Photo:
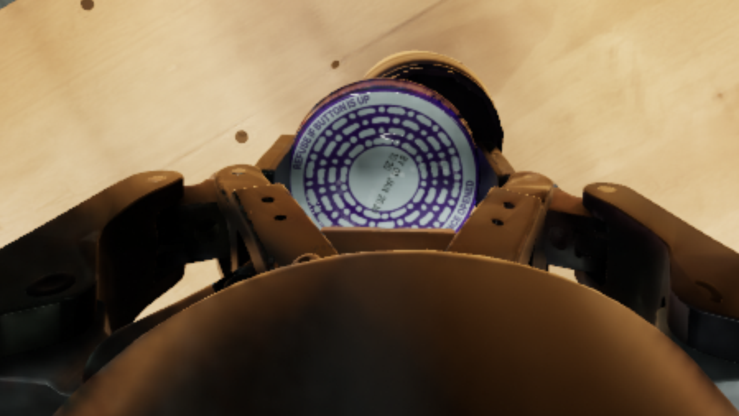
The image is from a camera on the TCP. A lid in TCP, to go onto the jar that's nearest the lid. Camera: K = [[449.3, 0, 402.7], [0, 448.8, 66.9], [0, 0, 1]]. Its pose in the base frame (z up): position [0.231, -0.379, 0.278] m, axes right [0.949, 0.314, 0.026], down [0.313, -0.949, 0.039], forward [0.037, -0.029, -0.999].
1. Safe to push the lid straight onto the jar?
No. Tilt the lid's back end 9.7 degrees up in the image, pivoting on its leading end. Shift the lid 16 mm right and 6 mm up in the image. Then guide it straight on.
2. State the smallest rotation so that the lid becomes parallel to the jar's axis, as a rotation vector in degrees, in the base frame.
[-9, -4, 0]
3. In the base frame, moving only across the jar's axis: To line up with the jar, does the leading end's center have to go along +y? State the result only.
Yes
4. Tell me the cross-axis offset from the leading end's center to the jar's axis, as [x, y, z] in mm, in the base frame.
[13.5, 10.6, 0.0]
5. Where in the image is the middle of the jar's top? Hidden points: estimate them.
(426,145)
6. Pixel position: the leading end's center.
(384,168)
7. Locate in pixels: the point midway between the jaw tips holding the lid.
(383,159)
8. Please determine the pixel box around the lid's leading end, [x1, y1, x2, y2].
[289, 77, 477, 251]
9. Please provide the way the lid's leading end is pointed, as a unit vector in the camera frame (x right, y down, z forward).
[-0.04, -0.21, 0.98]
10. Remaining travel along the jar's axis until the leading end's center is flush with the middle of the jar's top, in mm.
Hard to tell when looking along the axis: roughly 0 to 18 mm. A look from the side would help.
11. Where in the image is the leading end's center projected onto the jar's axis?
(429,152)
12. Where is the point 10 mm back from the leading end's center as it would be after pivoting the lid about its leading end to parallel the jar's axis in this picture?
(383,176)
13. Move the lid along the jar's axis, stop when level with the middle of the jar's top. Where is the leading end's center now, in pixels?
(384,160)
